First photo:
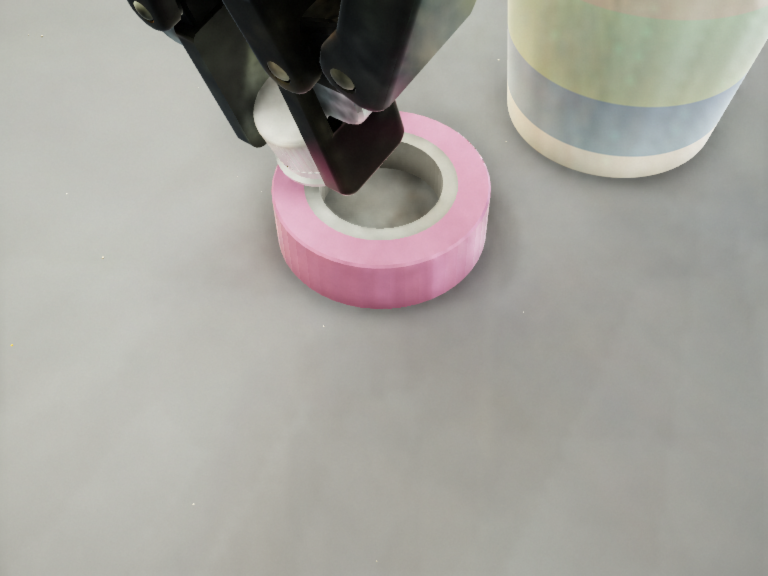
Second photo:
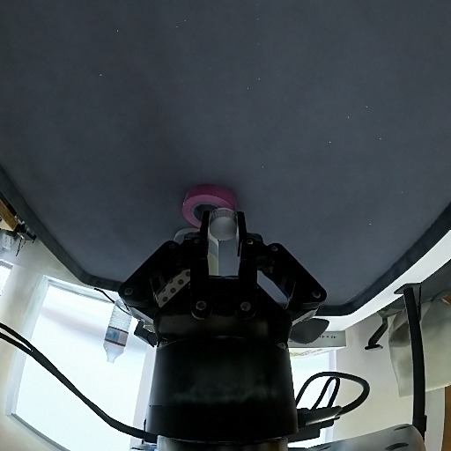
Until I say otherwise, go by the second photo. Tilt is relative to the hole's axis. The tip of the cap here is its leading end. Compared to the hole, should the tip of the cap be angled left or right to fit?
Right.
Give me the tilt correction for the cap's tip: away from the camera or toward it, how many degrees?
Toward the camera, 20°
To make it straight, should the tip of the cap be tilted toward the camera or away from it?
The tip should be tilted 20° toward the camera.
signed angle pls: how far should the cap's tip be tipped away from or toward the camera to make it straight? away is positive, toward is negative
-20°
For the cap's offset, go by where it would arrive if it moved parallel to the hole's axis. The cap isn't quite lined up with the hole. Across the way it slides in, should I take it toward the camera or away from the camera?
away
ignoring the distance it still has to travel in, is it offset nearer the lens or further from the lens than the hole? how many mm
nearer the lens, 2 mm
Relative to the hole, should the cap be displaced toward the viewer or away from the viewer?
Away from the viewer
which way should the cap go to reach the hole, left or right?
left
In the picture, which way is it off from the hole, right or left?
right
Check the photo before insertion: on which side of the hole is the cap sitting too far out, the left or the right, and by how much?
The right, 15 mm
